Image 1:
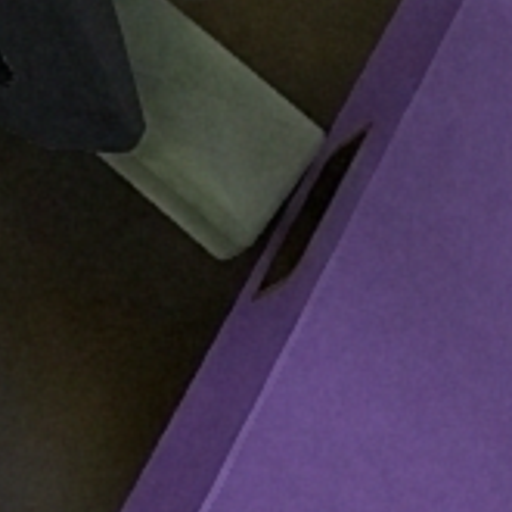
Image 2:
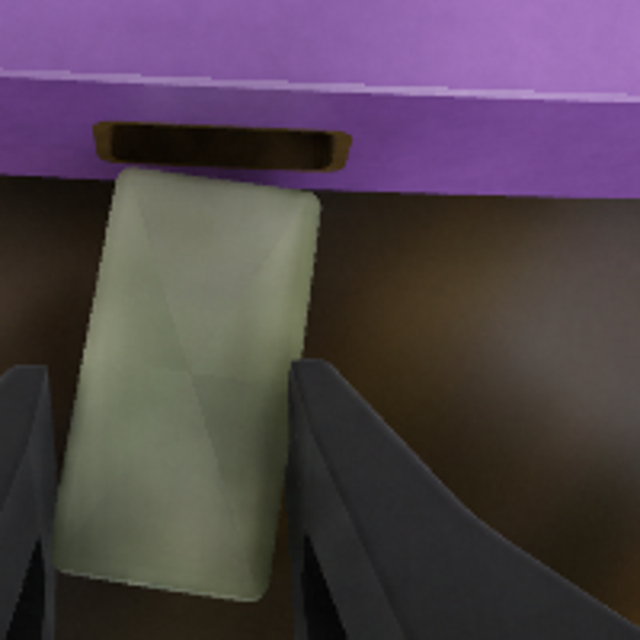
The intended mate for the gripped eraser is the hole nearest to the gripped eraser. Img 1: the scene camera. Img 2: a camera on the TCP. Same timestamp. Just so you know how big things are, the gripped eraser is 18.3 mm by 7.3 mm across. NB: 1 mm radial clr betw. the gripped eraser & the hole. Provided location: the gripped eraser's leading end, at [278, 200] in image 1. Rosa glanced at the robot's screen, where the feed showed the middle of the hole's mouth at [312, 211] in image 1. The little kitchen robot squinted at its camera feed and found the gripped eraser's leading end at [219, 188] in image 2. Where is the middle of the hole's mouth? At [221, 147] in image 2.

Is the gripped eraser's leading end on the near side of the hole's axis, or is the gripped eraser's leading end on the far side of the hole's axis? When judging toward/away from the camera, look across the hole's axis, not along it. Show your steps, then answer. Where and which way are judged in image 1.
Image 1: leading end at [278, 200], hole at [312, 211]
Image 2: leading end at [219, 188], hole at [221, 147]
Let g be the gap along the axis, d the offset away from image 1's camera, and s the offset downward in image 1
s ≈ 1.2 mm
In image 1 it looks 3.5 mm out along the axis: 0.98 g + 0.22 d = 3.5
In image 2 it looks 0.0 mm across the axis (right is positive): -0.52 d + 0.86 s = 0.0
Solving: g = 3.1 mm, d = 2.0 mm
Answer: Far side
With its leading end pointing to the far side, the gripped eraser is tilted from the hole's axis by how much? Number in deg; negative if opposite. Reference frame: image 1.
-2
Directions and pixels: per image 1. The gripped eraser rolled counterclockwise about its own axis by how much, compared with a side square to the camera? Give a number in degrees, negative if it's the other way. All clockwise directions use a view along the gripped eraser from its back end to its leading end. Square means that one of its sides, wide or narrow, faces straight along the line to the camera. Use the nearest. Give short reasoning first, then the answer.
Across its leading end, its midline runs from [236, 259] to [318, 145]
Square to the camera, that would run from [224, 262] to [334, 138]
So it's rolled about 32° counterclockwise
Answer: 32
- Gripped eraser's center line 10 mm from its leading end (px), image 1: [208, 140]
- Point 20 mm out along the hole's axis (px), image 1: [160, 103]
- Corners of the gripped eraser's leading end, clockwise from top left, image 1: [303, 156], [334, 134], [251, 250], [221, 268]
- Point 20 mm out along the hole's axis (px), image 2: [211, 366]
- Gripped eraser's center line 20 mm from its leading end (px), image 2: [185, 403]
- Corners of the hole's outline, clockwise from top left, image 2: [106, 122], [340, 133], [329, 170], [111, 160]
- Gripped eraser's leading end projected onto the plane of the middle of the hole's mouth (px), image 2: [221, 156]
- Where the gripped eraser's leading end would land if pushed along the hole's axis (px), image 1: [302, 217]
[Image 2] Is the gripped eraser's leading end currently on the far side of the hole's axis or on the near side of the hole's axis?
Far side
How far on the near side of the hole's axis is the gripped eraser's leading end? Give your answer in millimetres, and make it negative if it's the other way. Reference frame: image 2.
-2.3
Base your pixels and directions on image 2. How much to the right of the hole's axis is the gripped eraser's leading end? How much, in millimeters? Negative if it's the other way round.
0.0
